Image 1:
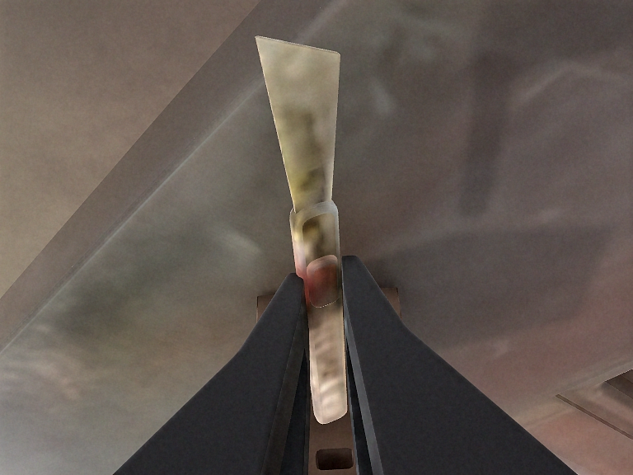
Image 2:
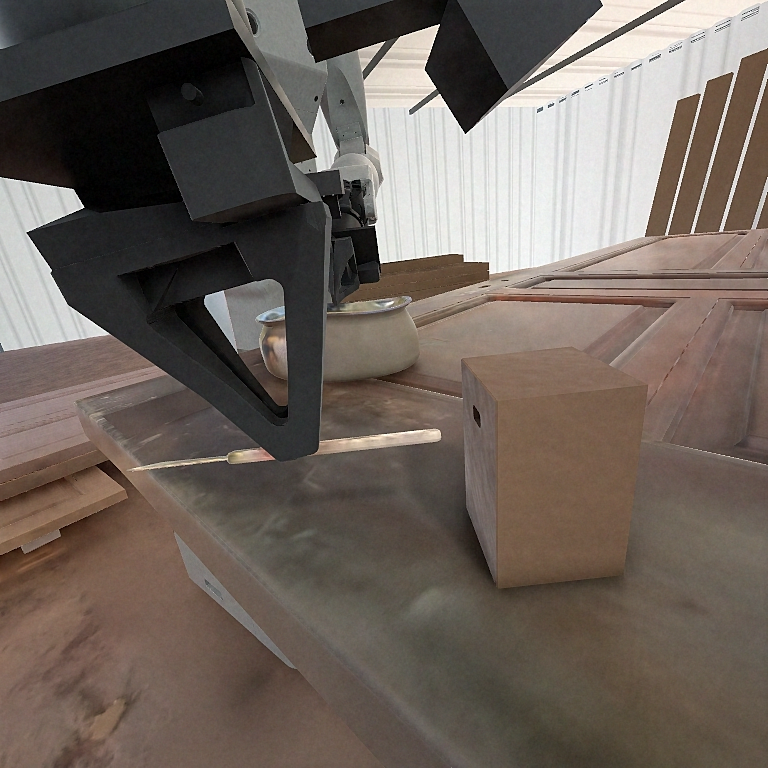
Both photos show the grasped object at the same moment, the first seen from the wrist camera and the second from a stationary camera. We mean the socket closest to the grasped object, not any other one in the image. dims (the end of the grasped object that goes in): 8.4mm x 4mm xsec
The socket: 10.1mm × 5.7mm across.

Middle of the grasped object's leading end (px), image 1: (331, 416)
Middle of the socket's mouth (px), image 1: (334, 458)
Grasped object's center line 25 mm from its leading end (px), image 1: (326, 363)
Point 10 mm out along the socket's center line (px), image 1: (333, 441)
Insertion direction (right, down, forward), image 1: [0.06, 0.67, 0.74]
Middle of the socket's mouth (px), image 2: (476, 416)
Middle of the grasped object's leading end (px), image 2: (440, 434)
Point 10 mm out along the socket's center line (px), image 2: (448, 419)
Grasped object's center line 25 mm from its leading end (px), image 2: (370, 442)
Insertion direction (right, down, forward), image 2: [0.99, -0.11, 0.00]
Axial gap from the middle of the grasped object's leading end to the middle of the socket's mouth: 13.1 mm
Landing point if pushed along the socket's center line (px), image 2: (477, 430)
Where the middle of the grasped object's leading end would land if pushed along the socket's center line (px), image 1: (333, 439)

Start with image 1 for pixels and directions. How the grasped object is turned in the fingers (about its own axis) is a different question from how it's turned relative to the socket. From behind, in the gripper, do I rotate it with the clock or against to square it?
with

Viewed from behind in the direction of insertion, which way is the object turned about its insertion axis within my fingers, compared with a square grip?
Anticlockwise

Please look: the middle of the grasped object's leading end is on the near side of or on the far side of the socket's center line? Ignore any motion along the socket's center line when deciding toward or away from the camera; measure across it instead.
Far side

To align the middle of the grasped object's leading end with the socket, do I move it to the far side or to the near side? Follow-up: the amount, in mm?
5.5 mm to the near side

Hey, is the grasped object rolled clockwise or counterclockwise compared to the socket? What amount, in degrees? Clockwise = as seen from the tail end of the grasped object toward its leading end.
20.9° counterclockwise

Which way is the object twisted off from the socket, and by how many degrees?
Counterclockwise, 20.9°

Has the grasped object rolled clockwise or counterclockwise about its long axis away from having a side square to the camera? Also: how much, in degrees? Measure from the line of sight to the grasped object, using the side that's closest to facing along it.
19.1° counterclockwise

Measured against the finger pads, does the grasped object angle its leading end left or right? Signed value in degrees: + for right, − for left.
0.2

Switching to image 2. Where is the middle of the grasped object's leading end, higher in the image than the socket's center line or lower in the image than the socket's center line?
Lower
